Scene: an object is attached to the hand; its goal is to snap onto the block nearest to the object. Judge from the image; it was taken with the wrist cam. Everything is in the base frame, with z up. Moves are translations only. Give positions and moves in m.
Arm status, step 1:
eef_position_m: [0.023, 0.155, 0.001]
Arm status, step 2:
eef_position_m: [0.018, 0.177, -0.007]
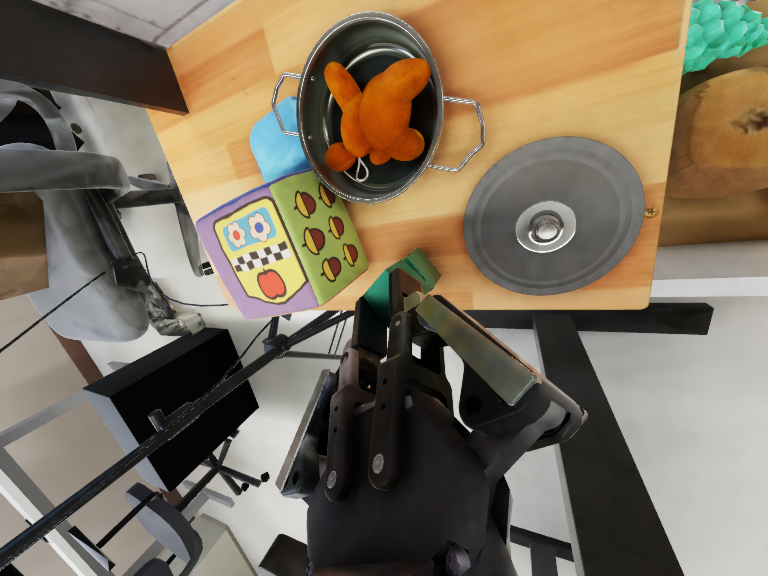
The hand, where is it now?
[0.018, 0.177, -0.007]

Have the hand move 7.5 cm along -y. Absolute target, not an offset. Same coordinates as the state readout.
[0.018, 0.102, -0.007]

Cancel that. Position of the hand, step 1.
[0.023, 0.155, 0.001]
